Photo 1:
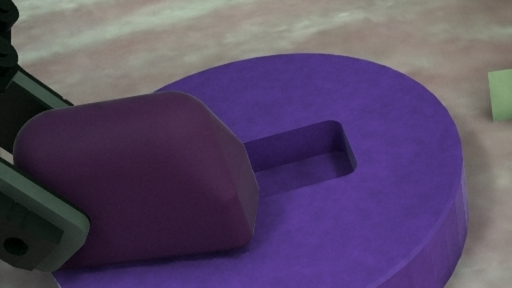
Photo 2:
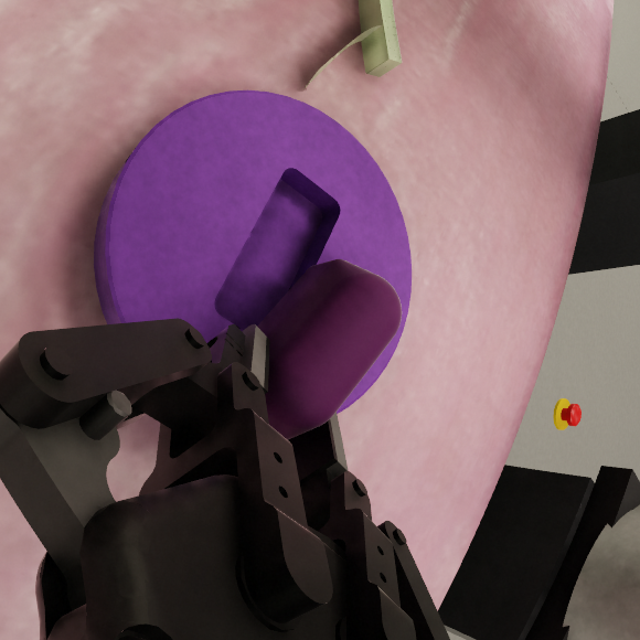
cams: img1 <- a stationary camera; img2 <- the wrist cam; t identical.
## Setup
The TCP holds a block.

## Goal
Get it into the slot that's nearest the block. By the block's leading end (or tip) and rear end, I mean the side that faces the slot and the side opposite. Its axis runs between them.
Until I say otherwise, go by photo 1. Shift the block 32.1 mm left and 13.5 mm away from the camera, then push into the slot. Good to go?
Not yet. That move goes the wrong way. Swing the block's rear end 2 degrees towards the camera, pivoting on its leading end. Turn it 14 degrees counterclockwise, as seen from its rear end. Move the block 32.1 mm right and 13.5 mm away from the camera. Then guide it straight in.
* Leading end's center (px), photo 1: [150, 228]
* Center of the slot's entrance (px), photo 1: [246, 171]
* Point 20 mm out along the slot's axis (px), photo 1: [230, 119]
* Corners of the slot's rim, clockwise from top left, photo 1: [140, 171], [338, 116], [360, 171], [145, 230]
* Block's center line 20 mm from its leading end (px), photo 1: [127, 175]
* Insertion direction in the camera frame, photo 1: [0.22, 0.77, 0.60]
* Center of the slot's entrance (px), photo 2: [282, 252]
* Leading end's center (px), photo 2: [286, 348]
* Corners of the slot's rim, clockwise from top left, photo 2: [288, 162], [343, 206], [275, 350], [209, 308]
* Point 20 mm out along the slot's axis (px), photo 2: [312, 242]
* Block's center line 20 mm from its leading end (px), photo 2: [314, 348]
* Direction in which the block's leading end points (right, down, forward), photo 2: [-0.41, 0.05, 0.91]
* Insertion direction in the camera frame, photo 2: [-0.45, 0.06, 0.89]
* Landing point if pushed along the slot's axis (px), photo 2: [283, 348]
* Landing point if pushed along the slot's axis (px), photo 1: [153, 234]
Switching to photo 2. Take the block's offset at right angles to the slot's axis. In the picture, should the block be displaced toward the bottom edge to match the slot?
No
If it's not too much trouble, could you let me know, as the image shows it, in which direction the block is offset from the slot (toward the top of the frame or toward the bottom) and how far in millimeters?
Toward the bottom of the frame, 34.2 mm
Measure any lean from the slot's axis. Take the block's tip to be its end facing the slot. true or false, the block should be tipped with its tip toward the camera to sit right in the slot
true
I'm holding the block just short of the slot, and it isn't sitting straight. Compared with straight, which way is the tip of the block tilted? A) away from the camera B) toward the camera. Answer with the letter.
A
